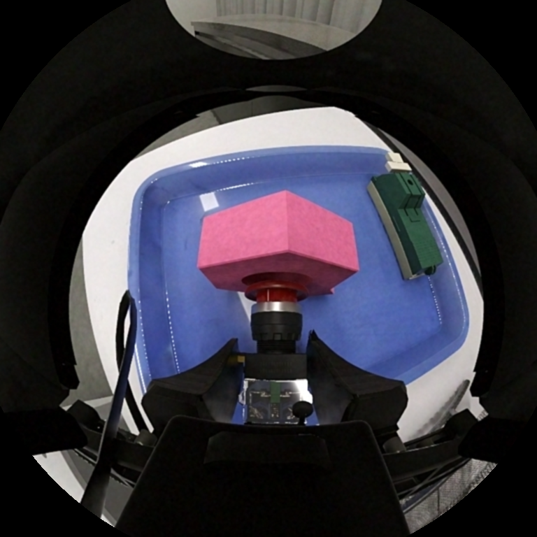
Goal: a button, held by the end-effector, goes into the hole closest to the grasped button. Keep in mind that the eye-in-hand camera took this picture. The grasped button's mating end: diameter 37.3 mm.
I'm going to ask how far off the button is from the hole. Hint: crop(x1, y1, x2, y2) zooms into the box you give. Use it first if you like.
crop(150, 190, 390, 430)
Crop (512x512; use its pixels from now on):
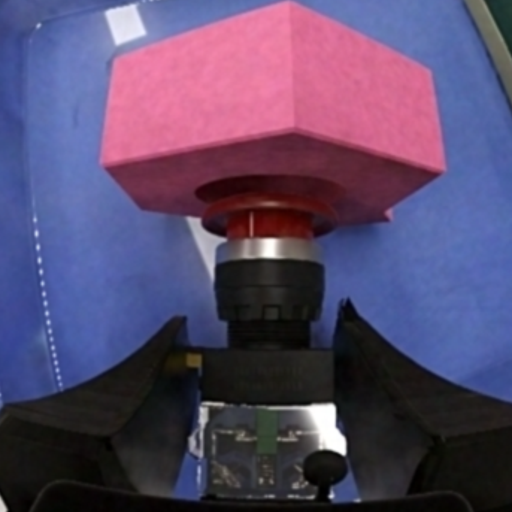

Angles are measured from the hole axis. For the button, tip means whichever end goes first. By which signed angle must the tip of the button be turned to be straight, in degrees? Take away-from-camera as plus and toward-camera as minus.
-5.1°

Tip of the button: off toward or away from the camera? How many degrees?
Away, 5.1°

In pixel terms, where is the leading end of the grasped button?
(269, 205)

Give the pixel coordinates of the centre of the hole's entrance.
(270, 195)

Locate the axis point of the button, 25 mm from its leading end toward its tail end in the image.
(269, 297)

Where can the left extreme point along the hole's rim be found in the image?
(195, 196)

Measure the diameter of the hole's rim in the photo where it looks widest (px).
152

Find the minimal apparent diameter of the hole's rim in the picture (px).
37

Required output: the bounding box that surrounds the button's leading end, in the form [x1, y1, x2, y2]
[212, 186, 326, 221]

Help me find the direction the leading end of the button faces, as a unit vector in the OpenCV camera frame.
[0.02, -0.92, 0.39]

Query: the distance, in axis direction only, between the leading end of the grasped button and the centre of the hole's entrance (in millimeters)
1.5

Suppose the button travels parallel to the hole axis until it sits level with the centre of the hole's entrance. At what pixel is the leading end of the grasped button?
(269, 200)

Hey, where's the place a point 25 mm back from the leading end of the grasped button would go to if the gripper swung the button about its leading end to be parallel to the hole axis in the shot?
(269, 297)
